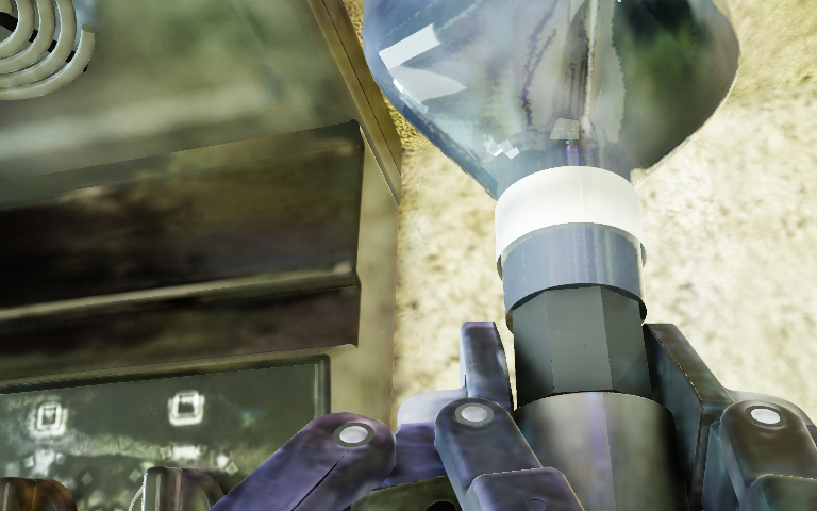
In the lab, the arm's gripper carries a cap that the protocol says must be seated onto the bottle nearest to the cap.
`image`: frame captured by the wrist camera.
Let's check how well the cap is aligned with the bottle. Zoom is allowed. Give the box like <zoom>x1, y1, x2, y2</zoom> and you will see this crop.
<zoom>460, 211, 760, 511</zoom>
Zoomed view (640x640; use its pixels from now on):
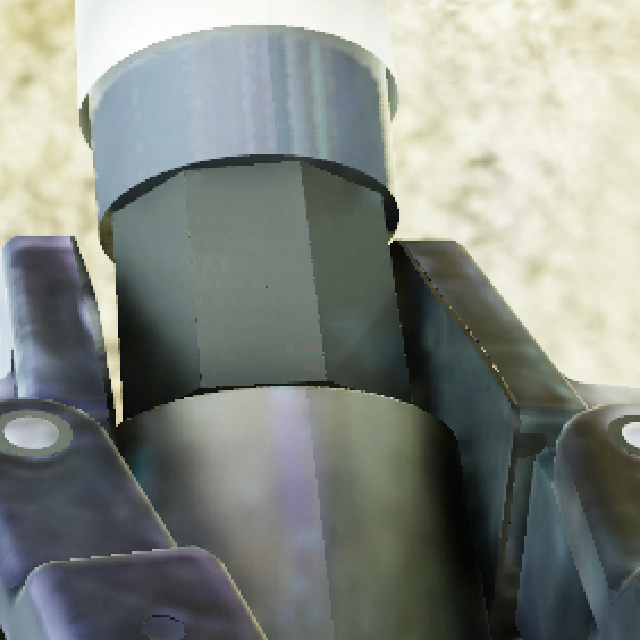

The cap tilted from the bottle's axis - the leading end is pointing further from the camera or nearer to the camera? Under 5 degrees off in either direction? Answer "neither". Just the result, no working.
neither

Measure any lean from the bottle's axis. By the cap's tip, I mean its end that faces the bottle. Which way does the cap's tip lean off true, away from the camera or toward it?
Away

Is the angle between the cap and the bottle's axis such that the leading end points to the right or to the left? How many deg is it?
0 degrees

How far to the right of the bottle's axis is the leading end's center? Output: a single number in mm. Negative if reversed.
-0.1

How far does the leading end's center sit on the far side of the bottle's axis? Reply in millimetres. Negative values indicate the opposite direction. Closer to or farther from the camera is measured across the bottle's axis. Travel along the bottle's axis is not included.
-3.2

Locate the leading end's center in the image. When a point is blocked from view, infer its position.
[268, 461]

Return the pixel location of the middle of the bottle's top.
[266, 438]

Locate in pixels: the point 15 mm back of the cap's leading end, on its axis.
[285, 633]

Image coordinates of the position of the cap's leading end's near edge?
[260, 385]

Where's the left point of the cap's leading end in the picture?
[84, 471]

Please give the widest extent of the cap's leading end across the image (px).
376 px

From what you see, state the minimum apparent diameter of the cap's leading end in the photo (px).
140 px

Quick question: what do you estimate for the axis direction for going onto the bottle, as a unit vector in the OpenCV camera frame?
[0.02, -0.84, 0.54]

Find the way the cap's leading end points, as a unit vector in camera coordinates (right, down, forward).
[0.03, -0.83, 0.56]

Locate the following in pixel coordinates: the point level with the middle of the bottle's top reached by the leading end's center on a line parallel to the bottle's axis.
[264, 425]

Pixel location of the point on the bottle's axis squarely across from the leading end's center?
[270, 473]
